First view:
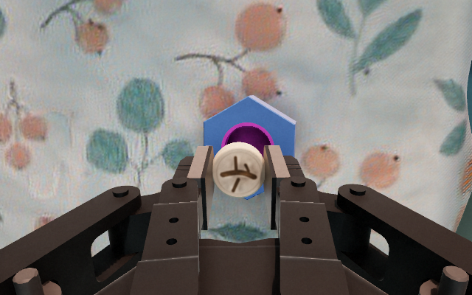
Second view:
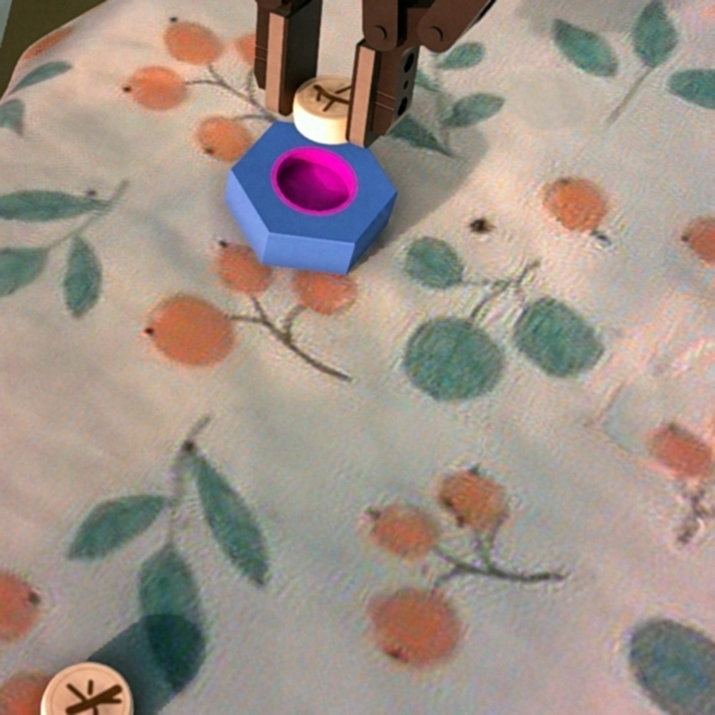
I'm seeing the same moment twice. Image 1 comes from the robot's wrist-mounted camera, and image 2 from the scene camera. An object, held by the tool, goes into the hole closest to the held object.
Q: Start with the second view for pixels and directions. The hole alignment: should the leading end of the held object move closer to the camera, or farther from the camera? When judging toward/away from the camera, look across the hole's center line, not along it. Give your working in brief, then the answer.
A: The second view: leading end at [331, 121], hole at [314, 180]
The first view: leading end at [238, 166], hole at [247, 149]
Let g be the gap along the axis, d the offset away from the second view's camera, and s the offset to the right in the second view
s ≈ 0.7 mm
In the second view it looks 20.1 mm out along the axis: 0.65 g + 0.76 d = 20.1
In the first view it looks 2.9 mm across the axis (down is positive): 0.91 d - 0.42 s = 2.9
Solving: g = 26.8 mm, d = 3.5 mm
Answer: Closer
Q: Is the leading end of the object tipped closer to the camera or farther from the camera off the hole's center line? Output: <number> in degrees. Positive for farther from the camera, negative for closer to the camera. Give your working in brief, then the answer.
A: If it were straight, the object would be seen about 43° from end-on
It's seen about 52° from end-on
Its rear end leans 52 - 43 = 9° farther from the camera, so its leading end points closer to the camera
Answer: -9
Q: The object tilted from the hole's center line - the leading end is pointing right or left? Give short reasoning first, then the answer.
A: Leading end at [331, 121]
10 mm back along its center line: [332, 97]
If it were straight, that would be at [336, 101]
The difference has a component of 4.8 px left
At about 3.09 px/mm, that's 4.8 / 3.09 = 1.6 mm
Its rear end leans asin(1.6 / 10) = 9° that way, so its leading end points right
Answer: Right
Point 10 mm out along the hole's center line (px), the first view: [244, 152]
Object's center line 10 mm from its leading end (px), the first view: [238, 173]
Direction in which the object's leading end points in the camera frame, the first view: [0.01, -0.25, 0.97]
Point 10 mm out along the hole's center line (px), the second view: [319, 161]
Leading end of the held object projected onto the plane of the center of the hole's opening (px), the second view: [318, 173]
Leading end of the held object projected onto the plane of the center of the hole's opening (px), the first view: [248, 155]
